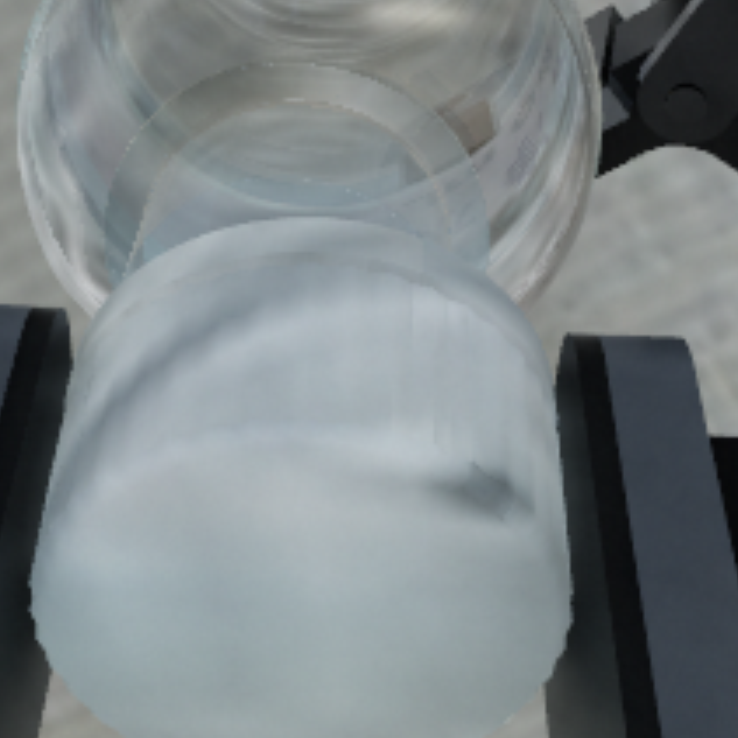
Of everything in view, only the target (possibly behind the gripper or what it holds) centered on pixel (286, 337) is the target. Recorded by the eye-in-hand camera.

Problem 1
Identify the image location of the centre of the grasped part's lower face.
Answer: (312, 409)

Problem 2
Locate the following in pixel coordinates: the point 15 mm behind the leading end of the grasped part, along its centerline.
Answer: (304, 610)

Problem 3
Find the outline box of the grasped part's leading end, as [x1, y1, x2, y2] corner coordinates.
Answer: [69, 217, 552, 573]

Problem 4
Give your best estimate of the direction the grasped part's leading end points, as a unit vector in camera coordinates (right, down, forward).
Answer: [0.01, -0.52, 0.86]

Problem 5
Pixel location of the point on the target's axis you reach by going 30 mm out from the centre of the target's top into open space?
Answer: (255, 595)

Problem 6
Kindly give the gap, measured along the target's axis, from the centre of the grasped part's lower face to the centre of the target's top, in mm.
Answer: 15 mm

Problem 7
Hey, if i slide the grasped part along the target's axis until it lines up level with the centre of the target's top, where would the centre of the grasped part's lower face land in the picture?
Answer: (320, 303)

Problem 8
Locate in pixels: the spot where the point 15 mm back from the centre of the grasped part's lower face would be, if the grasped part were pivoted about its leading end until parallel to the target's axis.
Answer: (301, 550)

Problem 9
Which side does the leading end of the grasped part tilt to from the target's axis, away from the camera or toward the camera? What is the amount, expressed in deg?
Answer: toward, 16°

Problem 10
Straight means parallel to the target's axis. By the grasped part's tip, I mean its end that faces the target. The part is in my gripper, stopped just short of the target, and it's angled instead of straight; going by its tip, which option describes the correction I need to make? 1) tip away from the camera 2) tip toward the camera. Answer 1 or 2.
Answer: 1

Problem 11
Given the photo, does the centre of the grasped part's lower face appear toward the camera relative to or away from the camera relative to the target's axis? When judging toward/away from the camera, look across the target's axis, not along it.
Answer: toward

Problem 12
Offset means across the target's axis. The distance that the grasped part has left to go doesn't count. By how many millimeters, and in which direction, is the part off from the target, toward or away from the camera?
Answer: 3 mm toward the camera

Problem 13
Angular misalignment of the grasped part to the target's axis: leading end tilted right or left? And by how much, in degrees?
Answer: left, 2°

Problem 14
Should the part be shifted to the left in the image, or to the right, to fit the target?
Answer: It should be shifted to the left.
